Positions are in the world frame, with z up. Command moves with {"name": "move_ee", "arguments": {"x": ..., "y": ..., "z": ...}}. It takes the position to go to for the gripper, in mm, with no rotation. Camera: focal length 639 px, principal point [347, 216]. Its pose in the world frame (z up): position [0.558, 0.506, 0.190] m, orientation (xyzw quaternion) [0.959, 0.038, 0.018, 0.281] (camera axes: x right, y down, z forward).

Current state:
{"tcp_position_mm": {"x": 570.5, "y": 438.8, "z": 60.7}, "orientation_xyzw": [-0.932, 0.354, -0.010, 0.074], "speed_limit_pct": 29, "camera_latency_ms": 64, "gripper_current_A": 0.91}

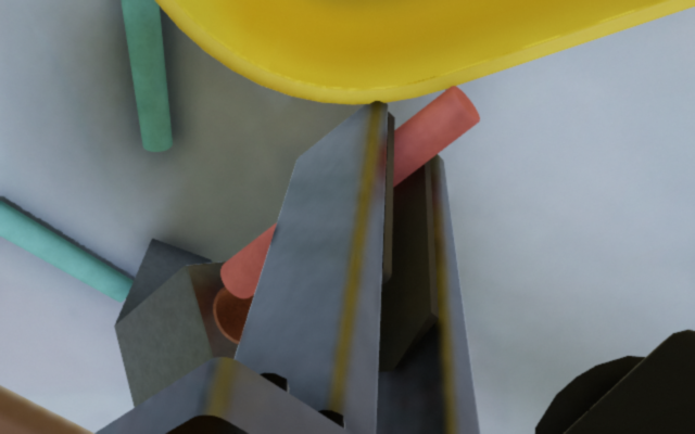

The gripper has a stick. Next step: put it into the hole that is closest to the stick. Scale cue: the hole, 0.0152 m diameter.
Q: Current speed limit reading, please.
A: 29%
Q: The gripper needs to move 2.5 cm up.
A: {"name": "move_ee", "arguments": {"x": 570.5, "y": 438.8, "z": 85.7}}
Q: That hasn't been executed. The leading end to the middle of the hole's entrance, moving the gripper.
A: {"name": "move_ee", "arguments": {"x": 572.2, "y": 429.5, "z": 62.6}}
